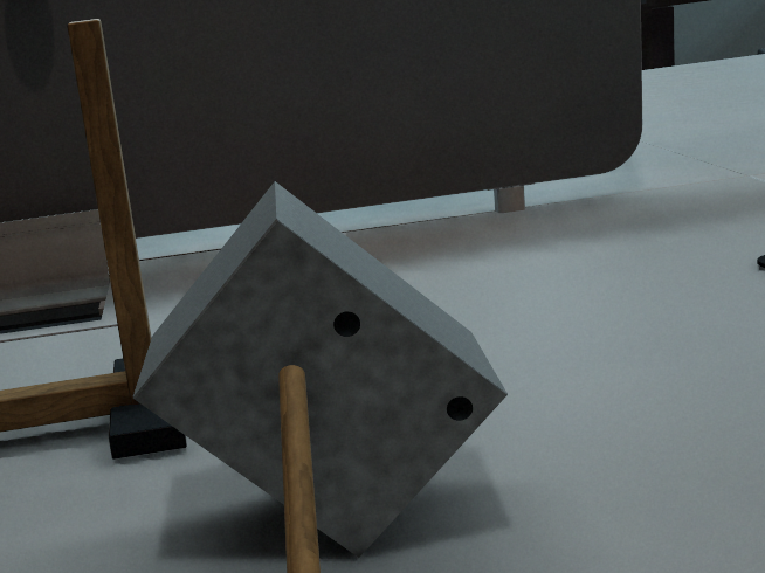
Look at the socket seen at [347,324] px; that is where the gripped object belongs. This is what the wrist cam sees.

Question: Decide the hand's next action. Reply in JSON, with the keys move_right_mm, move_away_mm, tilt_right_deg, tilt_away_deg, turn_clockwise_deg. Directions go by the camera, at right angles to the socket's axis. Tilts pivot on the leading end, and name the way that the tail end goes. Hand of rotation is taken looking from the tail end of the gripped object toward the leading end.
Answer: {"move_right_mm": 19.3, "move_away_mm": -2.2, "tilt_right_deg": 2, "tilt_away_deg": -17, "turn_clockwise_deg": 0}
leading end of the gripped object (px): (291, 373)
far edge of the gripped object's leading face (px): (293, 383)
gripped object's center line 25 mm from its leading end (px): (295, 429)
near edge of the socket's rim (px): (345, 311)
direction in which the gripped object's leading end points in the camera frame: [-0.01, -0.54, 0.84]
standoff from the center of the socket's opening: 30 mm
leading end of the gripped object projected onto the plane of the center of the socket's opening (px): (289, 338)
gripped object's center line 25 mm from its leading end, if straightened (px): (293, 406)
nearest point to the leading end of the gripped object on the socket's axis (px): (354, 357)
